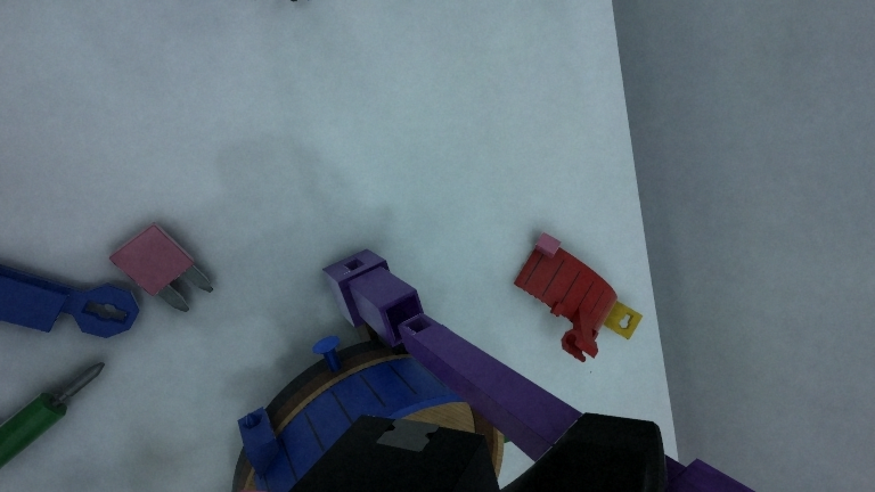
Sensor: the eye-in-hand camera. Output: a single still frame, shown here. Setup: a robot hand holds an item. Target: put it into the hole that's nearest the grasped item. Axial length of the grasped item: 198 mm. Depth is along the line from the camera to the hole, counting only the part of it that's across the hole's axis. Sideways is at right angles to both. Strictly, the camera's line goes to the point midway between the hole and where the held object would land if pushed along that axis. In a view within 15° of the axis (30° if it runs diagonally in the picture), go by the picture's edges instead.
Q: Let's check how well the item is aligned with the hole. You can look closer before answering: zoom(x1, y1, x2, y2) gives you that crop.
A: zoom(380, 270, 500, 390)
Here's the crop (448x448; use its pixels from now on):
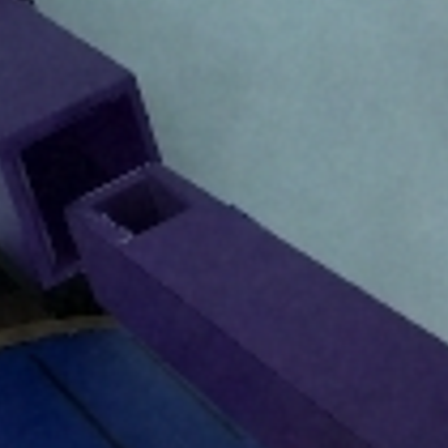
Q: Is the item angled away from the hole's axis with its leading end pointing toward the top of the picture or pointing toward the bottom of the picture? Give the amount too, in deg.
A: 1 deg down
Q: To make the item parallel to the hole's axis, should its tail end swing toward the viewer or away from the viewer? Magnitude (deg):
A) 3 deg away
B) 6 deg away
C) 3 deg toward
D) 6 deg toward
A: B
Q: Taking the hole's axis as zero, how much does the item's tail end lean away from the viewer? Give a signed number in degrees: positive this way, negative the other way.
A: -6
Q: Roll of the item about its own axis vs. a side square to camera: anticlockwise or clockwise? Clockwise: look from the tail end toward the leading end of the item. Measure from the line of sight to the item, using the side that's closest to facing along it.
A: Clockwise
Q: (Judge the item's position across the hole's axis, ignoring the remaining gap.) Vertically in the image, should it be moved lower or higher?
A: Higher
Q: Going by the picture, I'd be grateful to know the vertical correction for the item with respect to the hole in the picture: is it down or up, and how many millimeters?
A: Up, 2.4 mm
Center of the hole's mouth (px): (90,181)
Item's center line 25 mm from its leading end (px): (183,272)
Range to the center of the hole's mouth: 27.6 cm
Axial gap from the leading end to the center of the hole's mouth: 10.9 mm
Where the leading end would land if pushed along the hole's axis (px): (81,194)
